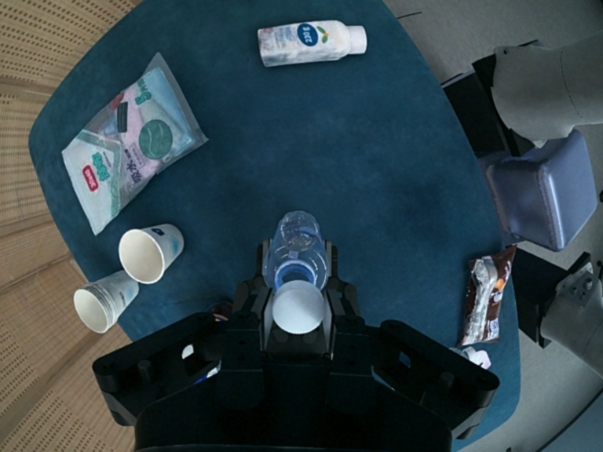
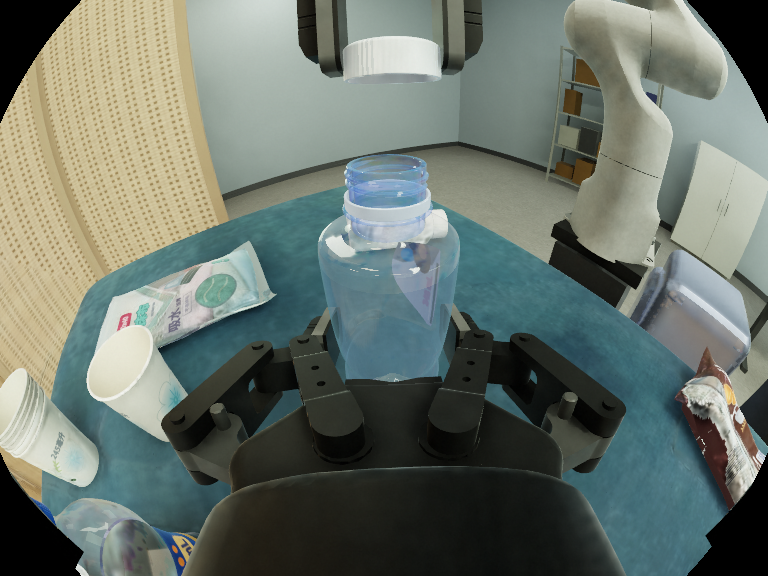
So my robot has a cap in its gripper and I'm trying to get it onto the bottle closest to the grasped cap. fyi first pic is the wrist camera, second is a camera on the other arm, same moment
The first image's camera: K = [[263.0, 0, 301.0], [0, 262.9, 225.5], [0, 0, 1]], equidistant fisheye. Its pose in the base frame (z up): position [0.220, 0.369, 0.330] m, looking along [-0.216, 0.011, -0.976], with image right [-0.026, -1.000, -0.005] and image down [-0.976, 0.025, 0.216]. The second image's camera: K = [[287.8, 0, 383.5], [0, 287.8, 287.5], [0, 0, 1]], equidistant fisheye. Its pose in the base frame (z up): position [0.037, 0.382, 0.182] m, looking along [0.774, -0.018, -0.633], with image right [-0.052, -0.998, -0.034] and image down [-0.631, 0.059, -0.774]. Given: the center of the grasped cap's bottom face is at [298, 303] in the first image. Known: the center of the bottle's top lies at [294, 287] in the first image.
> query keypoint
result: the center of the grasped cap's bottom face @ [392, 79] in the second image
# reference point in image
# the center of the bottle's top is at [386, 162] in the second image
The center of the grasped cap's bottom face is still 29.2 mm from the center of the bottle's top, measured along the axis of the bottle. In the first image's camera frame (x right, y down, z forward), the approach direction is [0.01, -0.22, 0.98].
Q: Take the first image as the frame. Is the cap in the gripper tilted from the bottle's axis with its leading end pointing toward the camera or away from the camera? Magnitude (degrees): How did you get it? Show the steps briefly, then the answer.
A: Leading end at [298, 303]
10 mm back along its center line: [298, 310]
If it were straight, that would be at [298, 311]
The difference has a component of 1.1 px toward the camera
At about 1.43 px/mm, that's 1.1 / 1.43 = 0.8 mm
Its rear end leans asin(0.8 / 10) = 5° that way, so its leading end points away from the camera
Final answer: away, 5°
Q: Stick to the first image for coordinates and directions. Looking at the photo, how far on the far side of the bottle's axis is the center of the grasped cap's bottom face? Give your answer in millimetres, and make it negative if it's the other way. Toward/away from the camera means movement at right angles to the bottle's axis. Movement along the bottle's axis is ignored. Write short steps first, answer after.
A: The first image: leading end at [298, 303], bottle at [294, 287]
The second image: leading end at [392, 79], bottle at [386, 162]
Let g be the gap along the axis, d the offset away from the first image's camera, and s the offset to the right in the first image
s ≈ 2.9 mm
In the first image it looks 10.0 mm out along the axis: 0.44 g + 0.9 d - 0.02 s = 10.0
In the second image it looks 29.0 mm out along the axis: 0.97 g - 0.25 d - 0.01 s = 29.0
Solving: g = 29.1 mm, d = -3.1 mm
Final answer: -3.1
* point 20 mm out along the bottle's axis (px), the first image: [294, 300]
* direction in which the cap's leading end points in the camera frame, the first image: [0.01, -0.14, 0.99]
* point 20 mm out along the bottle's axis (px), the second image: [384, 105]
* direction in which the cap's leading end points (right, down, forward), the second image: [0.04, 0.82, 0.57]
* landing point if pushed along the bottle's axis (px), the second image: [394, 160]
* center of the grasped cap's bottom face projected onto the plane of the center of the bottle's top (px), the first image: [299, 283]
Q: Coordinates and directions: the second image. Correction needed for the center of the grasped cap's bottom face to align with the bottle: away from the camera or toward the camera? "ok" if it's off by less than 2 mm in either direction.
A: toward
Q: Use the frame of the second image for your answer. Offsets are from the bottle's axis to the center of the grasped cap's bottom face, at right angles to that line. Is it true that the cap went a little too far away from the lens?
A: Yes
